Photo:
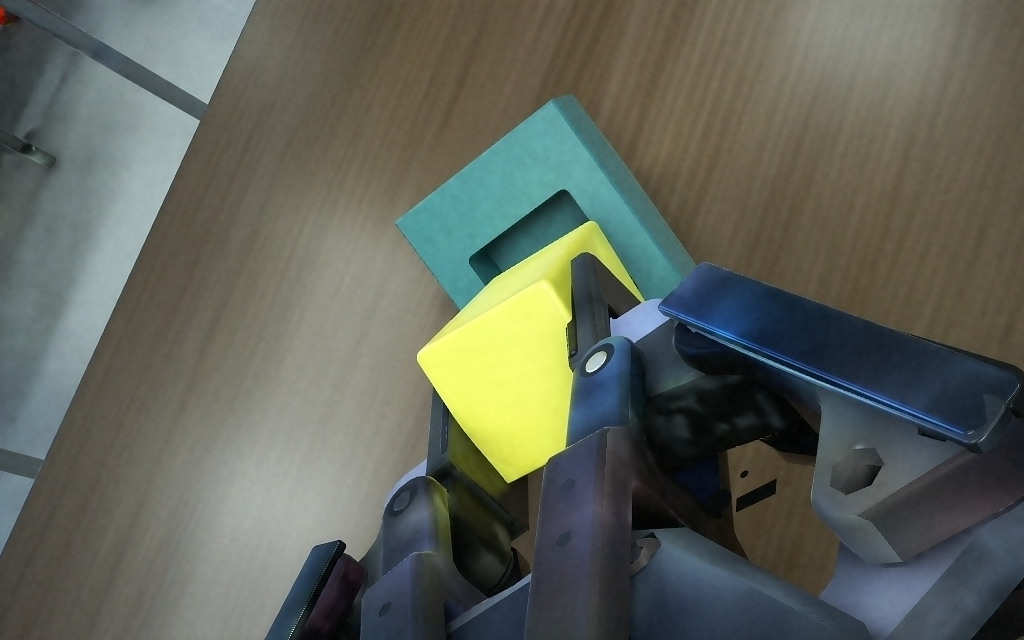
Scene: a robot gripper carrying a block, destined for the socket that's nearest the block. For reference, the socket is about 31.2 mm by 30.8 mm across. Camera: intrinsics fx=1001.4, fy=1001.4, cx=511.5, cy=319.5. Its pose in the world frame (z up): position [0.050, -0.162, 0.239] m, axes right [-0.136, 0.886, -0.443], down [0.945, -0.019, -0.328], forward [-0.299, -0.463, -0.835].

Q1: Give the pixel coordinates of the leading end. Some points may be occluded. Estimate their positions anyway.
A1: (574,303)
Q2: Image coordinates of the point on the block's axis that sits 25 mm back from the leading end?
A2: (555,333)
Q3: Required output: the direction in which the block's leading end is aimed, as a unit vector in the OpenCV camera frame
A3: [0.22, -0.27, 0.94]
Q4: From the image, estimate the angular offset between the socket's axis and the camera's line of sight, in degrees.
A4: 17°
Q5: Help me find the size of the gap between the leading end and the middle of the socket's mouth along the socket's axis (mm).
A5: 8.0 mm
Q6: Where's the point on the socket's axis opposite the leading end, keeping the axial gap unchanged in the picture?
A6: (546,283)
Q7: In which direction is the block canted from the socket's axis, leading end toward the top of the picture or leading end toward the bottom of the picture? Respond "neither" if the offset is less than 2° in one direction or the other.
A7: neither
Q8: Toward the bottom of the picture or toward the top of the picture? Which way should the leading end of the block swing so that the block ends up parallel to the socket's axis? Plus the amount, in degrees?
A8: Down, 1°
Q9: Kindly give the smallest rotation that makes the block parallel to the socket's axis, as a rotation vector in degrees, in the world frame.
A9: [0, -1, 0]
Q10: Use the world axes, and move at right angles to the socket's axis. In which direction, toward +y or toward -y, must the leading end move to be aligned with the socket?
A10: -y
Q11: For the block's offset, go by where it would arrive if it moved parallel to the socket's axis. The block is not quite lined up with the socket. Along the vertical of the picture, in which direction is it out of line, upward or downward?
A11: Downward
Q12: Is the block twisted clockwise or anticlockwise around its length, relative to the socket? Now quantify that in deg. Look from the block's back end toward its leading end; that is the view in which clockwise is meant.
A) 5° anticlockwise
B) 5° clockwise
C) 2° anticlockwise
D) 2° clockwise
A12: B
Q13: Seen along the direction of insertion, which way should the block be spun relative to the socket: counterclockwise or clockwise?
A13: It should be spun counterclockwise.
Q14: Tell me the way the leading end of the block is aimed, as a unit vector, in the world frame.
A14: [-0.57, -0.23, -0.79]
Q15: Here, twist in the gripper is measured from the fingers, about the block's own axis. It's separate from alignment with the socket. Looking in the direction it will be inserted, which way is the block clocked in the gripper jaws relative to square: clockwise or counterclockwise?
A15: Clockwise
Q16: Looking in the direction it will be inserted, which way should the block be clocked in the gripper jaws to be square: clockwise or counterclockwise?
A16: Counterclockwise
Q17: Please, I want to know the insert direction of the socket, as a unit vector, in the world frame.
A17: [-0.55, -0.23, -0.80]
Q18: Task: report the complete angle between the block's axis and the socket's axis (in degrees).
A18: 1°
